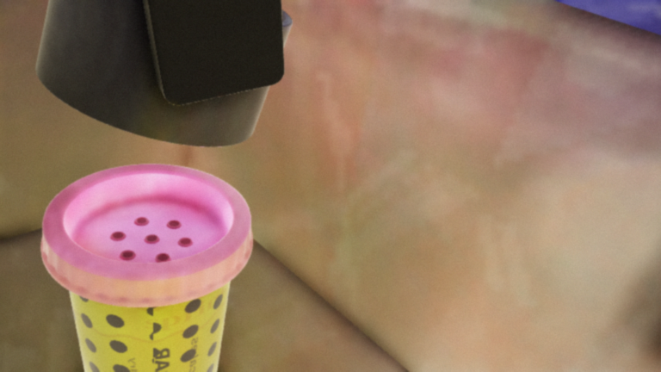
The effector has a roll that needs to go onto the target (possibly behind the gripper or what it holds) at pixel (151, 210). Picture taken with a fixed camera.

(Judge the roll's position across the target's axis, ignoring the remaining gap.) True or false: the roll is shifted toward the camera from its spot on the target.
True
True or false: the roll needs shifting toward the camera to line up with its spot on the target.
False
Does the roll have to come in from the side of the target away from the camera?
No
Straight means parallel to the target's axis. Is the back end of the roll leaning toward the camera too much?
No
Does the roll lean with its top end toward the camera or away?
away
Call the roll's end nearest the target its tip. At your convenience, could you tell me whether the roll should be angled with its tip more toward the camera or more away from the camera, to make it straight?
Away
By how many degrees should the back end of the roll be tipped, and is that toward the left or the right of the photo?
15°, toward the left.
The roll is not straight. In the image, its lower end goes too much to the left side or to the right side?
left
